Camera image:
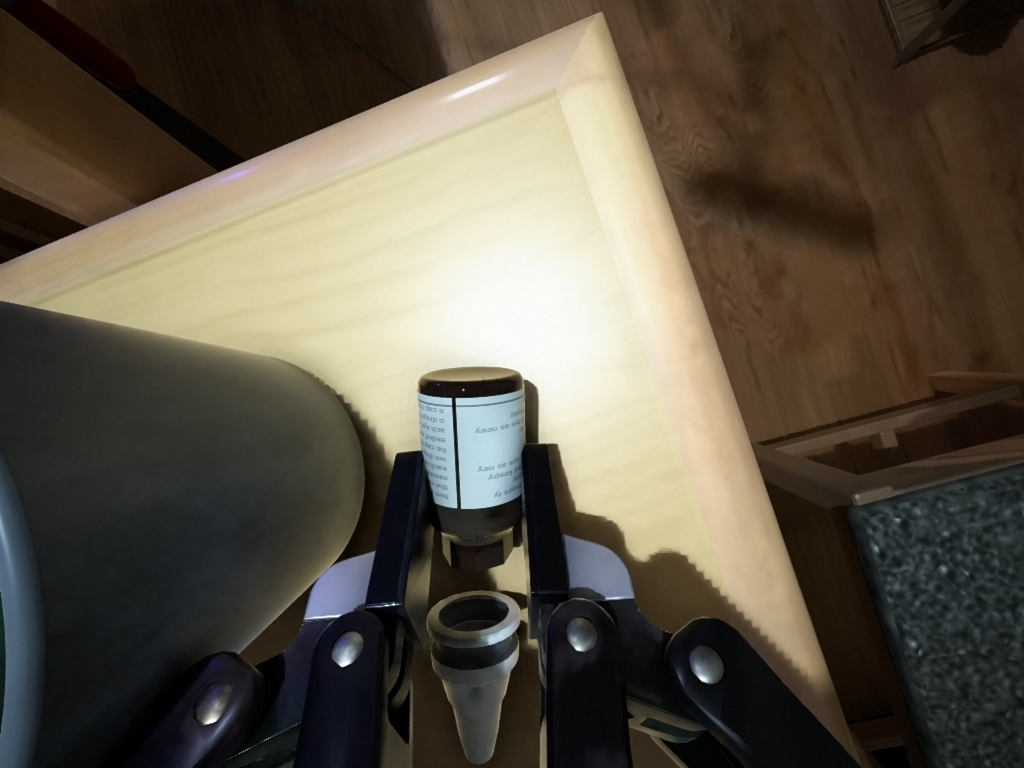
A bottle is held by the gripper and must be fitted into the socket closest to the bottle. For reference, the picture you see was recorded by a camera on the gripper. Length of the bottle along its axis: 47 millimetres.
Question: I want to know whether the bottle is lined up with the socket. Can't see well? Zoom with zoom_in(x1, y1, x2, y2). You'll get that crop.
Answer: zoom_in(270, 220, 690, 640)
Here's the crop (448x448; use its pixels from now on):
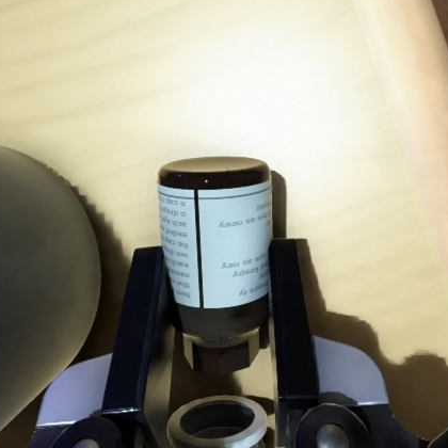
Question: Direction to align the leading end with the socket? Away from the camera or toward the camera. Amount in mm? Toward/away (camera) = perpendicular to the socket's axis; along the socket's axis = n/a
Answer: 2.7 mm away
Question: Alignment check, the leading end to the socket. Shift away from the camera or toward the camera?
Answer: away
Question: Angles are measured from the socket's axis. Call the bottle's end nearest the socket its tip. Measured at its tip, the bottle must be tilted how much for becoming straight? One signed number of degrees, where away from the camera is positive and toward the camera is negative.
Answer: -11°
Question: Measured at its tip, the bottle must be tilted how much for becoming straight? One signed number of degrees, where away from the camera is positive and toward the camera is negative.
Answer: -11°
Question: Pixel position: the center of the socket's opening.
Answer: (217, 417)
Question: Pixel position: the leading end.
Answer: (222, 353)
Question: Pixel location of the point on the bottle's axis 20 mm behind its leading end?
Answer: (218, 276)
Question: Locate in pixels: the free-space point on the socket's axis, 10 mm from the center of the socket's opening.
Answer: (215, 377)
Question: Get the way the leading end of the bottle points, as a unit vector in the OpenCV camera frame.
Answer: [0.03, 0.98, 0.18]
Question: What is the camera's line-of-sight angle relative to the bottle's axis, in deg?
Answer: 59
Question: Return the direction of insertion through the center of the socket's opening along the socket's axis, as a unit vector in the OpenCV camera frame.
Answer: [0.04, 1.00, -0.01]
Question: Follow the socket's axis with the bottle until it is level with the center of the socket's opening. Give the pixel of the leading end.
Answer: (225, 422)
